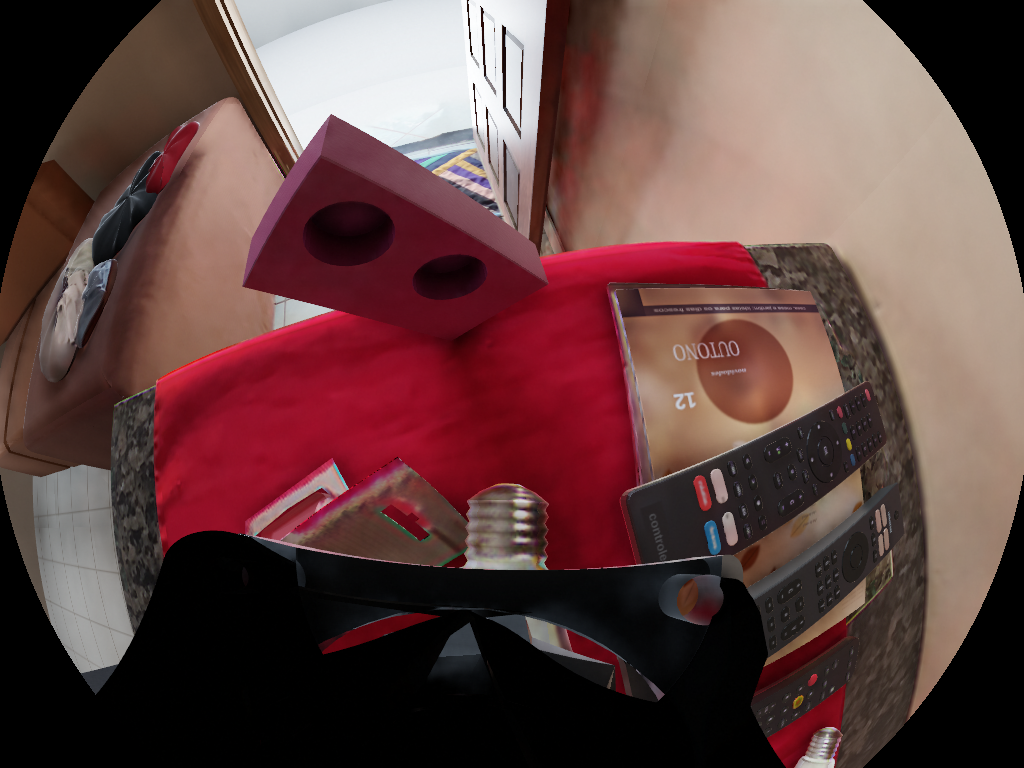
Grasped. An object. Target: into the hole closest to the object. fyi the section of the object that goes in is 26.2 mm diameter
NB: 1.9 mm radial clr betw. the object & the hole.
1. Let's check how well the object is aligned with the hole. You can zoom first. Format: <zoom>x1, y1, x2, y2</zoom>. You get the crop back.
<zoom>310, 220, 790, 700</zoom>
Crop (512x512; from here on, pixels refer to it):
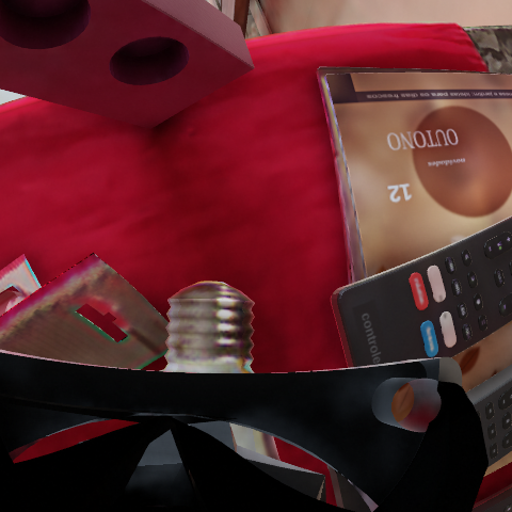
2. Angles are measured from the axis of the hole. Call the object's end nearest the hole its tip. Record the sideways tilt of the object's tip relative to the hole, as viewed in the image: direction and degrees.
Right, 15°
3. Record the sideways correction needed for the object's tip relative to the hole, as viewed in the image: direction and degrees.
Left, 15°
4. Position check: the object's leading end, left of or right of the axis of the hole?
right
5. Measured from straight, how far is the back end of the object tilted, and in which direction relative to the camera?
6°, toward the camera
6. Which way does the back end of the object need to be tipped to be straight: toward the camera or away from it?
The back end needs to be tipped away from the camera.
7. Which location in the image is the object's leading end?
x=211, y=282
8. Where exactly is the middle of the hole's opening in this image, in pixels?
x=149, y=62
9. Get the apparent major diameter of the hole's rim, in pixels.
81
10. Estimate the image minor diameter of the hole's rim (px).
46
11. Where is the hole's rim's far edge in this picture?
x=154, y=83
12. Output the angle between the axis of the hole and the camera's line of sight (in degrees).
55
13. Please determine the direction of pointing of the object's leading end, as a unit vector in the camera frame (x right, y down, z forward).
[0.03, -0.92, 0.39]
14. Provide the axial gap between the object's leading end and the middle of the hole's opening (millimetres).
80.8
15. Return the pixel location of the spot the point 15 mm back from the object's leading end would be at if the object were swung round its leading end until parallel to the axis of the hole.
x=222, y=330
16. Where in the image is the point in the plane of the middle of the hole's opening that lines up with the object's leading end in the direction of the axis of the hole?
x=162, y=60
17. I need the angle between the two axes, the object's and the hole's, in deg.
16
